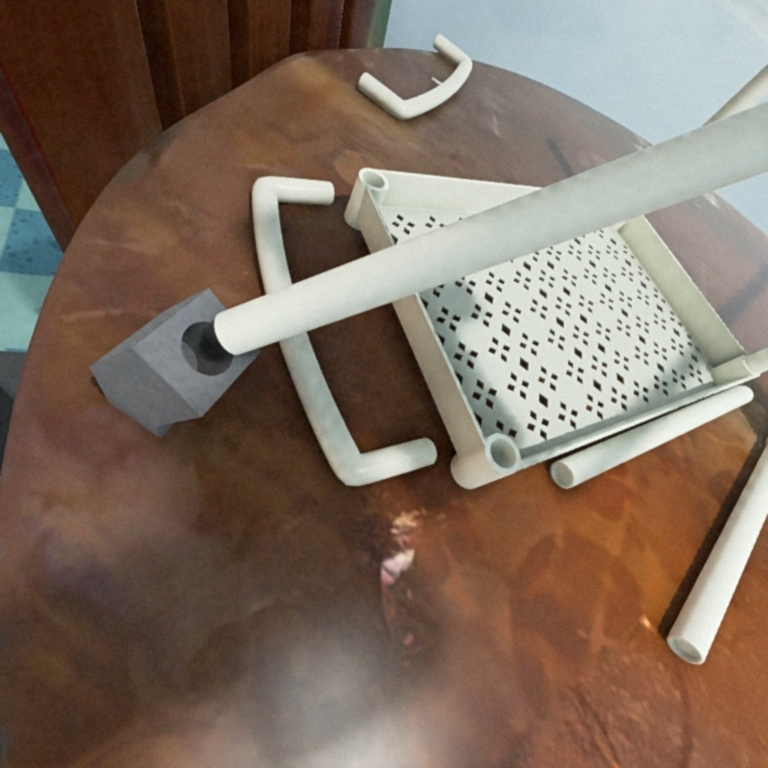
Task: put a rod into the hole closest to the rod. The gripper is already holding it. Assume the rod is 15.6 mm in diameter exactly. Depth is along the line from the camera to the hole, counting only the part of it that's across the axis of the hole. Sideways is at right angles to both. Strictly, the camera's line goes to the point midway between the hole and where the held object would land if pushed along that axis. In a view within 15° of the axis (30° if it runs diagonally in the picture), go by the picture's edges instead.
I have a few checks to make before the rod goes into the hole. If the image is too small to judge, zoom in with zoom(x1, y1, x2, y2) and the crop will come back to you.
zoom(130, 200, 370, 440)
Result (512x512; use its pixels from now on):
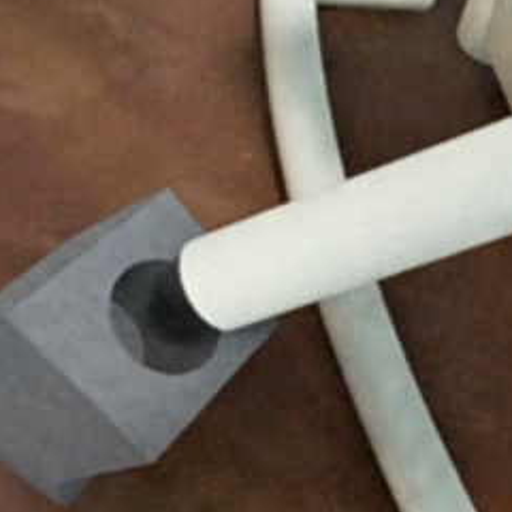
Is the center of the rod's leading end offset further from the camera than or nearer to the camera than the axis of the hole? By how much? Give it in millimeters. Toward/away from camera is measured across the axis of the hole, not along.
Further, 6.6 mm
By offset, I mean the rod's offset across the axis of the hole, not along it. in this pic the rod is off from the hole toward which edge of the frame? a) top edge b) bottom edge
a
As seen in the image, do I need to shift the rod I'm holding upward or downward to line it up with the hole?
downward
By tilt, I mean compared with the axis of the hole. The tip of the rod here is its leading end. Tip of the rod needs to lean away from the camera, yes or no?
Yes
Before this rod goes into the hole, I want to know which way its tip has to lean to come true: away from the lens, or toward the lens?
Away from the lens
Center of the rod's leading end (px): [213, 285]
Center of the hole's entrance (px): [168, 317]
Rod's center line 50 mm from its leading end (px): [488, 185]
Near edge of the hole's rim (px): [116, 337]
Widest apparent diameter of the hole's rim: 124 px
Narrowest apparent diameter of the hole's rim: 103 px
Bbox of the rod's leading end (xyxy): [178, 239, 244, 330]
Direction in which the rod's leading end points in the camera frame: [-0.93, 0.27, 0.26]
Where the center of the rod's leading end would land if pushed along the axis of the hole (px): [194, 292]
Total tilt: 19°
